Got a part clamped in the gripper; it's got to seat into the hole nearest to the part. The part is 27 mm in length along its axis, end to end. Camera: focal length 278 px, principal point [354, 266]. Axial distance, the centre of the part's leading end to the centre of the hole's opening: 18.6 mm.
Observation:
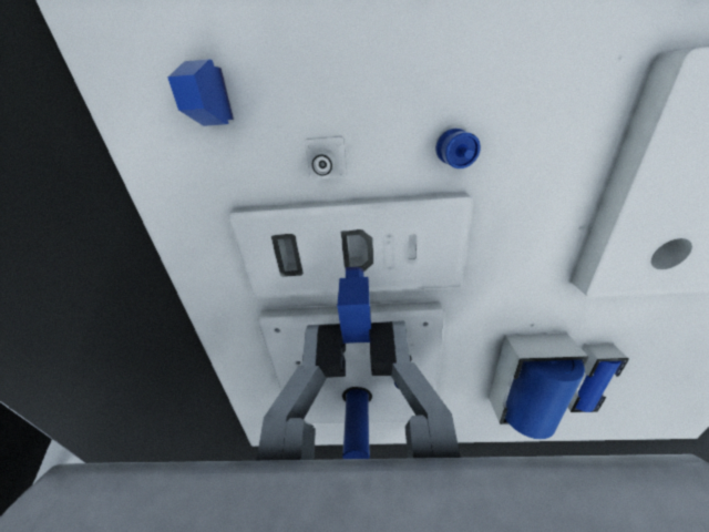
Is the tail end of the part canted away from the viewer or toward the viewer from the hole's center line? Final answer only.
away

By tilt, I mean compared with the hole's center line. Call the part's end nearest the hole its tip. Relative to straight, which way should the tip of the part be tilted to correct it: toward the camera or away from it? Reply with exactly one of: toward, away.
away

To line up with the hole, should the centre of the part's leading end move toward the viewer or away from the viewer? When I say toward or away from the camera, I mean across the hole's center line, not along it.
toward

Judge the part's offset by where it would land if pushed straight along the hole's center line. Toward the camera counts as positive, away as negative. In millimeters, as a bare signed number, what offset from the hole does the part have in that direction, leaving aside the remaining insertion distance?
-6.1
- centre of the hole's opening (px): [357, 251]
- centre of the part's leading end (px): [355, 281]
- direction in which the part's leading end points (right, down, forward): [0.01, -0.58, 0.81]
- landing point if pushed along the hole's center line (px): [356, 262]
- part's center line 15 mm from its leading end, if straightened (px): [355, 301]
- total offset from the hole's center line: 6.1 mm
